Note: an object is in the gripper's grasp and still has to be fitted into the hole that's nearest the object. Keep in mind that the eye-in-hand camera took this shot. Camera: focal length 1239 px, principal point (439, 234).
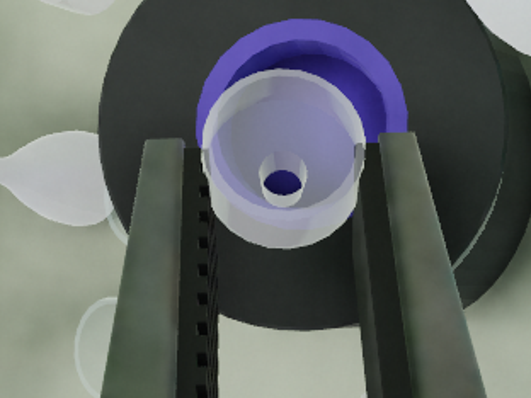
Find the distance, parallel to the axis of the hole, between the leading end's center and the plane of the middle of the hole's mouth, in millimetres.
Unclear from nearly end-on: probably 6 to 25 mm. A side view would help.
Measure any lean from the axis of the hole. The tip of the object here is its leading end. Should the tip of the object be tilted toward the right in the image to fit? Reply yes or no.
yes
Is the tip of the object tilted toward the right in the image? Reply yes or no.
no
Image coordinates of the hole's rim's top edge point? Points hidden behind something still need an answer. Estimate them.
(302, 39)
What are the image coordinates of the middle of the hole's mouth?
(301, 123)
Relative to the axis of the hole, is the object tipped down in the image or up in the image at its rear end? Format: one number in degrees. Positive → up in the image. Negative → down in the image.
13
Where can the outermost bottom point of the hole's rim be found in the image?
(300, 209)
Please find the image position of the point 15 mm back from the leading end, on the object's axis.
(284, 148)
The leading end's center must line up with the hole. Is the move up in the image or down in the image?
up
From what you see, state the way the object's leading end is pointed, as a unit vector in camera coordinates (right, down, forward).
[-0.13, 0.29, 0.95]
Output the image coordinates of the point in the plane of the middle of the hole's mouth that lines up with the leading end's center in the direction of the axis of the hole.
(299, 198)
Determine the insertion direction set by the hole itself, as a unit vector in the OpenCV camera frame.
[0.03, 0.06, 1.00]
